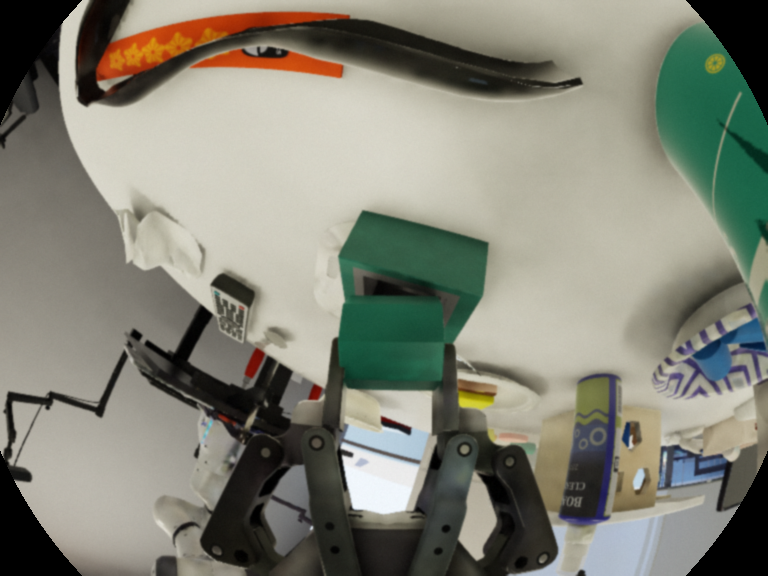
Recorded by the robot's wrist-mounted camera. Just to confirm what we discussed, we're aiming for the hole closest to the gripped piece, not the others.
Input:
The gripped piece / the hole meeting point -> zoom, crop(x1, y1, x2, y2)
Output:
crop(300, 210, 540, 450)
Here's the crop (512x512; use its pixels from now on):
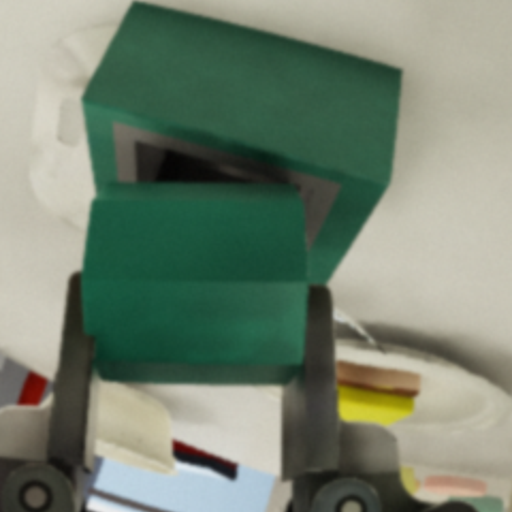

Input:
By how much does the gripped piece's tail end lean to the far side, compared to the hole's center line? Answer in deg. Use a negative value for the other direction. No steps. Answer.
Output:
-3

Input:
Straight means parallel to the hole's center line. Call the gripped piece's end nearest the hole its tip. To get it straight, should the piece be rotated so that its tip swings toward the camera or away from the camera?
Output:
Toward the camera

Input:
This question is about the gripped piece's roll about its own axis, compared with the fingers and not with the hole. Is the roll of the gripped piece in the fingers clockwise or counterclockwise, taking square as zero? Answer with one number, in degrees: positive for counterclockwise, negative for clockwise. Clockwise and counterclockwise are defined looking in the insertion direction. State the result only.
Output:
7

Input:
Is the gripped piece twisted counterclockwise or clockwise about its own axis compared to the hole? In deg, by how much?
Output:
5° counterclockwise

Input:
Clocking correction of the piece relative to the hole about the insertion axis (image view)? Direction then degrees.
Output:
CW 5 deg

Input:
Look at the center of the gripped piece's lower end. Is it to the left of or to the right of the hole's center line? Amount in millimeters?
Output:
3.8 mm left

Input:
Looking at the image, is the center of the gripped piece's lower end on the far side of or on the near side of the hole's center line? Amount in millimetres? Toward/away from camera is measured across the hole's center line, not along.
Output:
11.3 mm to the near side

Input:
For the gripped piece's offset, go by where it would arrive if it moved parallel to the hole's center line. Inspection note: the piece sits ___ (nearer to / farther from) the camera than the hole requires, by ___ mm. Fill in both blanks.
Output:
Nearer to, 11.3 mm

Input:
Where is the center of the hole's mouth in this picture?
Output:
(216, 209)

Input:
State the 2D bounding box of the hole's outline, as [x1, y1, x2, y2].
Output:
[134, 140, 314, 265]

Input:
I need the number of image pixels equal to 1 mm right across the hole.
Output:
4.1

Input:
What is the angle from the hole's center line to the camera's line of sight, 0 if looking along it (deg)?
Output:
61

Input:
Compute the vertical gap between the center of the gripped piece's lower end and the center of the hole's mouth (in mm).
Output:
5.8

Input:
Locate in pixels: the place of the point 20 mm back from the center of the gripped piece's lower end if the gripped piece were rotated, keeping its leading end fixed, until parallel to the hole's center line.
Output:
(174, 282)

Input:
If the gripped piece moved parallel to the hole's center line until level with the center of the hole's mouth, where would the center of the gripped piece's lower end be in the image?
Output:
(208, 181)

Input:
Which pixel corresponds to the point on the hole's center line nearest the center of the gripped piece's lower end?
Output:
(209, 229)
